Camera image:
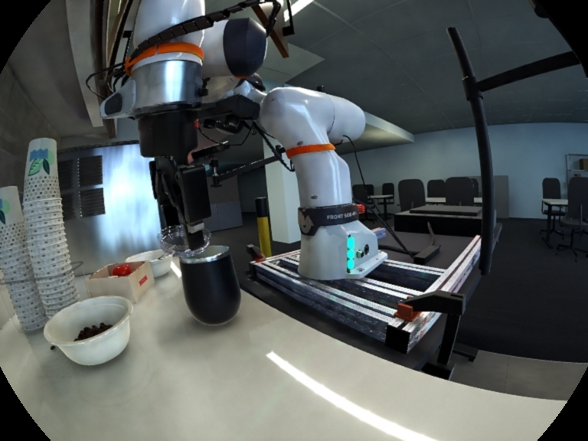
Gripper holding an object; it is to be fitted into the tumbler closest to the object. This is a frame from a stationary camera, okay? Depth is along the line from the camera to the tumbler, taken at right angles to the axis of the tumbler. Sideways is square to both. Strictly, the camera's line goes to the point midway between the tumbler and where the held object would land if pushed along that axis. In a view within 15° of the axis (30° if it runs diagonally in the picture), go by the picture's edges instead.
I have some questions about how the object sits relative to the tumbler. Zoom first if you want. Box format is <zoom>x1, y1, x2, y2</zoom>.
<zoom>110, 180, 250, 320</zoom>
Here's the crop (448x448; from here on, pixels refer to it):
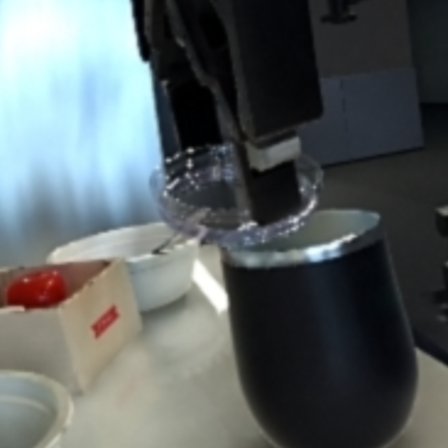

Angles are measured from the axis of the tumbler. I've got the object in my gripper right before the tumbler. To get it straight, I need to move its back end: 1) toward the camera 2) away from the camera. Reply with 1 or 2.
2

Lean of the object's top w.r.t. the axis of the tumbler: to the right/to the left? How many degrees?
6 degrees right

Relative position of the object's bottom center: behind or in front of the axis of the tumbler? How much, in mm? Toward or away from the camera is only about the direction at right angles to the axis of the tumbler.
Unclear from this view: probably between 17.0 mm in front and 5.0 mm behind. I'd look again from closer, or from another side.
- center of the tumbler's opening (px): (300, 229)
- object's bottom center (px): (238, 210)
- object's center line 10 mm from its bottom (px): (237, 189)
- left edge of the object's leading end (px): (162, 214)
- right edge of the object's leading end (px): (313, 205)
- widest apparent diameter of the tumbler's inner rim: 156 px
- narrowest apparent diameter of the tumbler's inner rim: 34 px
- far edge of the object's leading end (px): (238, 179)
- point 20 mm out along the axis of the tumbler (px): (293, 186)
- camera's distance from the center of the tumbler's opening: 34.2 cm
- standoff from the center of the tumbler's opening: 14.9 mm
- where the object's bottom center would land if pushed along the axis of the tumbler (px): (244, 242)
